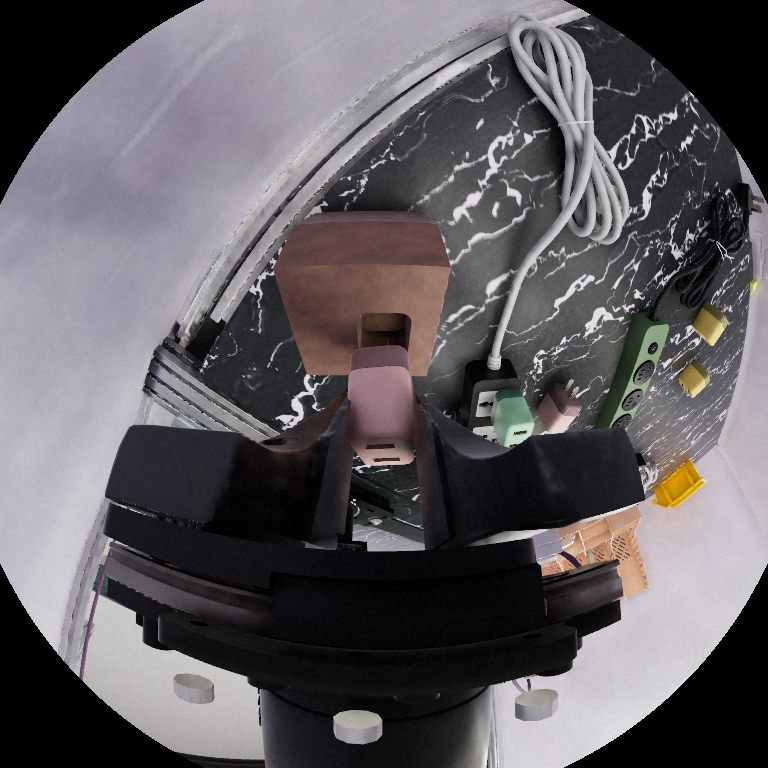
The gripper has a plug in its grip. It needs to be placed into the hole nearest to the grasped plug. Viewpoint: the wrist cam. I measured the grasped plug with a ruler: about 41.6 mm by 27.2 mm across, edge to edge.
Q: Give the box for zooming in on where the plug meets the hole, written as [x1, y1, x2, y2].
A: [240, 260, 450, 470]
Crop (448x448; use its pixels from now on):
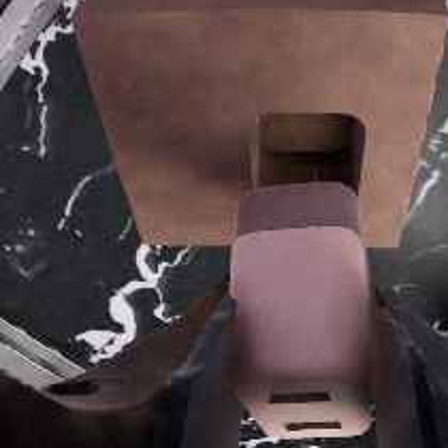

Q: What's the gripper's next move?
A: Turn the plug 10.1 degrees clockwise, as seen from its tail end. Then guide it straight in.

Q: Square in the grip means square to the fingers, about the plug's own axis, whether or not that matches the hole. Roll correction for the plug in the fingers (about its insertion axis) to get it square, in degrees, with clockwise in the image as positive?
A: 8.0°

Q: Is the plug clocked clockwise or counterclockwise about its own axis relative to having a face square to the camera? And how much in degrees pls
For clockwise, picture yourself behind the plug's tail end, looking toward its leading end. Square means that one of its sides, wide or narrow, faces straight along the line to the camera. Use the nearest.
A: 9.6 degrees counterclockwise

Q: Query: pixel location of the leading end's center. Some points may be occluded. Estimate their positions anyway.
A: (308, 182)

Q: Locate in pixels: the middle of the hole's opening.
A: (306, 172)

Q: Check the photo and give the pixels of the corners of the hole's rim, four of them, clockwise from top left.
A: (246, 112), (368, 114), (354, 221), (255, 220)

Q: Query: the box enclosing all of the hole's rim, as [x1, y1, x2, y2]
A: [246, 112, 368, 221]

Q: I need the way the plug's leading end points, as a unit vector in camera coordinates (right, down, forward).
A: [0.01, -0.84, 0.54]

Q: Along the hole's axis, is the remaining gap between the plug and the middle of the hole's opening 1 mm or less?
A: no

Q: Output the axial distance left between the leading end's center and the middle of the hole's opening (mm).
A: 3.2

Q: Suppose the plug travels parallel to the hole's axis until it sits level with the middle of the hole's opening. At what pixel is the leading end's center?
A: (308, 172)
